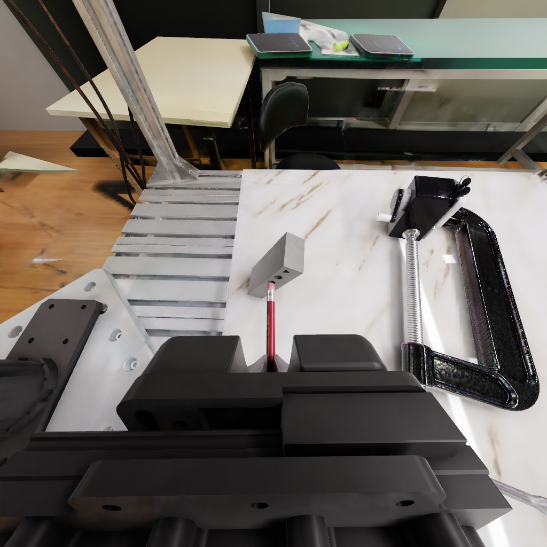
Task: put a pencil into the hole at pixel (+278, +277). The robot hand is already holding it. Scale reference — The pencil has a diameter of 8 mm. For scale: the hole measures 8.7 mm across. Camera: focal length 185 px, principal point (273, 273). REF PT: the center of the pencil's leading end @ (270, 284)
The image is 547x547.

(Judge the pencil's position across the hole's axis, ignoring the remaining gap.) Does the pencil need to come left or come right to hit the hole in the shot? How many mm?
Right, 6.7 mm
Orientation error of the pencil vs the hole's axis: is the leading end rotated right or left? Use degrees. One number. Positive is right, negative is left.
-6
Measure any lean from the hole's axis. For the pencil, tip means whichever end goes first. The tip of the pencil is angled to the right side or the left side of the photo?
It is angled to the left side.
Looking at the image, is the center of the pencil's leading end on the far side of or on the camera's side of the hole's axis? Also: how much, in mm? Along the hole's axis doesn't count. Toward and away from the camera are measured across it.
Can't tell exactly from this view: probably between 12.0 mm to the camera's side and 1.0 mm to the camera's side. I'd look again from closer, or from another side.
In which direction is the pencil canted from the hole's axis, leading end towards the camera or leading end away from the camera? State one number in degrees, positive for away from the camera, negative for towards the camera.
3
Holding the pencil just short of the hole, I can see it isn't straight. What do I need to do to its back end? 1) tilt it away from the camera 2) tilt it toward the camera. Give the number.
1
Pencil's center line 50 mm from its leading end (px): (270, 335)
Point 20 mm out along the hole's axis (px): (276, 294)
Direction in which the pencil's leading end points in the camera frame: [-0.01, -0.86, 0.50]
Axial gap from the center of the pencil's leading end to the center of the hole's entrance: 10.8 mm
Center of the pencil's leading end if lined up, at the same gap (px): (277, 286)
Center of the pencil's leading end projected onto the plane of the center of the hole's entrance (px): (272, 274)
